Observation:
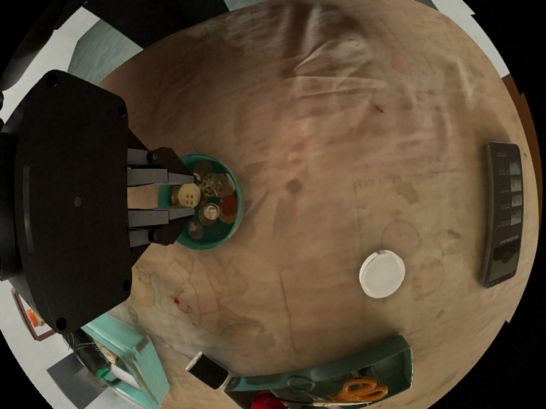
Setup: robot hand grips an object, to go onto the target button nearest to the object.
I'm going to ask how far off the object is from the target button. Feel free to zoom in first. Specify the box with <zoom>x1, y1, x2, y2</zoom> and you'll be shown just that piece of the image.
<zoom>150, 140, 250, 240</zoom>
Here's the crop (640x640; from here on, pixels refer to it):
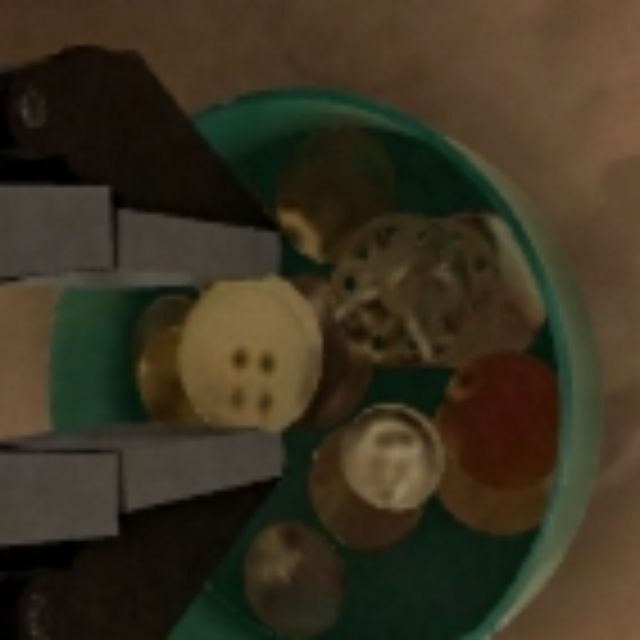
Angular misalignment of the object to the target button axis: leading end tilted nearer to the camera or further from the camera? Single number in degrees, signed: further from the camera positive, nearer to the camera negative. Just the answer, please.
12
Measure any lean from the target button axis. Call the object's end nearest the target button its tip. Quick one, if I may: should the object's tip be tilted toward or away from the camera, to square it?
Toward
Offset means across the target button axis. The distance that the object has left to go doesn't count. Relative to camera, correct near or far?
Far
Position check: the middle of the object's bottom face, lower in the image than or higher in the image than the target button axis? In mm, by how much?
0 mm
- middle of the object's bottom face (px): (255,355)
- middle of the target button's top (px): (301,353)
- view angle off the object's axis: 20°
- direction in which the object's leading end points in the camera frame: [-0.05, -0.05, 1.00]
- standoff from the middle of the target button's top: 27 mm
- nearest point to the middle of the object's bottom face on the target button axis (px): (197,359)
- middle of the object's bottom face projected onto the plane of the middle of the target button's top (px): (355,349)
